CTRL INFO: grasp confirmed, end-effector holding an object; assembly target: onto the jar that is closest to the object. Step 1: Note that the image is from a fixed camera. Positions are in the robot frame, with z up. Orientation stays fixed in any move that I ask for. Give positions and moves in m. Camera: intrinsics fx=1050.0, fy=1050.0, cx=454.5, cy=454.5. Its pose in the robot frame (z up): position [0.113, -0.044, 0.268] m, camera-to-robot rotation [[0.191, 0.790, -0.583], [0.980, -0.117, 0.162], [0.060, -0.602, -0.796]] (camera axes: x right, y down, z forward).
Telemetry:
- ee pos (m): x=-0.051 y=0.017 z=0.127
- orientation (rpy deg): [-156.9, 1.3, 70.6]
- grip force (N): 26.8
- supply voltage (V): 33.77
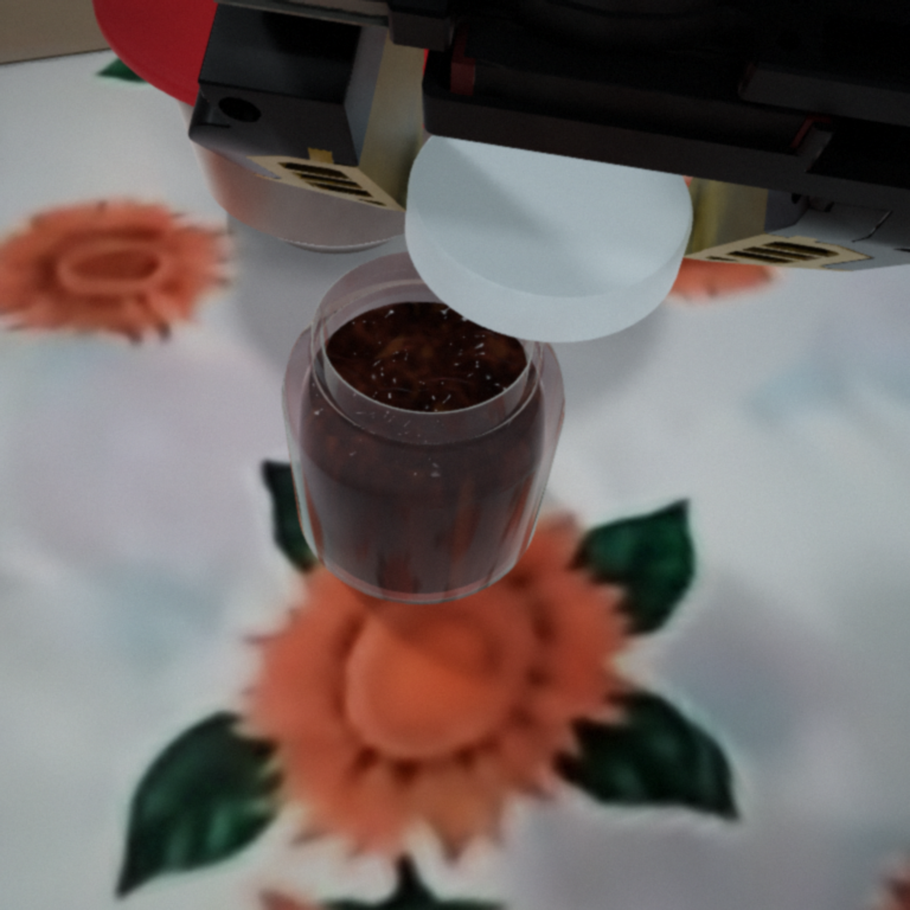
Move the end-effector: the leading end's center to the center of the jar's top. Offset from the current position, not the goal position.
x=-0.001 y=-0.023 z=-0.025
